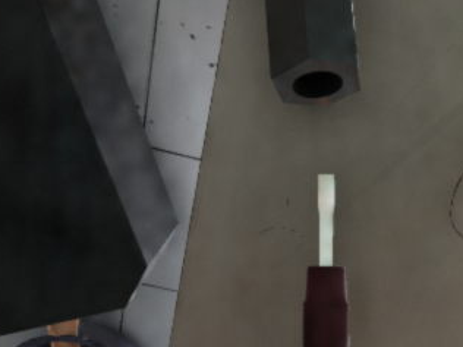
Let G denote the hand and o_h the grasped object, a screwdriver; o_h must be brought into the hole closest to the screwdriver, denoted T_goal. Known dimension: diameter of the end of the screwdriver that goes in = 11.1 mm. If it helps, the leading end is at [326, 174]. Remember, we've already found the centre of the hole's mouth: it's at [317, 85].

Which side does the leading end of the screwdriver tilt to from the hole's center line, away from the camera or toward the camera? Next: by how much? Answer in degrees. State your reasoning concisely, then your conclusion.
If it were straight, the screwdriver would be seen about 71° from end-on
It's seen about 78° from end-on
Its rear end leans 78 - 71 = 7° away from the camera, so its leading end points toward the camera
Answer: Toward, 7 deg
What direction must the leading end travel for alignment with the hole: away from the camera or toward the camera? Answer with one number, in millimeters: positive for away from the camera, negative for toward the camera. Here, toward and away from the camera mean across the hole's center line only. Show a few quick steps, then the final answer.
Leading end at [326, 174], hole at [317, 85]
Gap along the axis ≈ 21.0 mm
Pushed straight in, it lands at [319, 94]
Its miss has a component of 9.1 px away from the camera
Scale that way ≈ 2.09 px/mm
Offset = 9.1 / 2.09 = 4.4 mm
Answer: -4.4
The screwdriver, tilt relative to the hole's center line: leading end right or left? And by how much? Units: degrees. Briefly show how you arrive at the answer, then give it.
Leading end at [326, 174]
30 mm back along its center line: [325, 299]
If it were straight, that would be at [337, 298]
The difference has a component of 11.5 px left
At about 4.26 px/mm, that's 11.5 / 4.26 = 2.7 mm
Its rear end leans asin(2.7 / 30) = 5° that way, so its leading end points right
Answer: Right, 5 deg
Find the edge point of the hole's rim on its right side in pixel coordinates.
[343, 82]
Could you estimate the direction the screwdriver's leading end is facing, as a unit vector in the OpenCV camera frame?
[0.00, -1.00, 0.03]
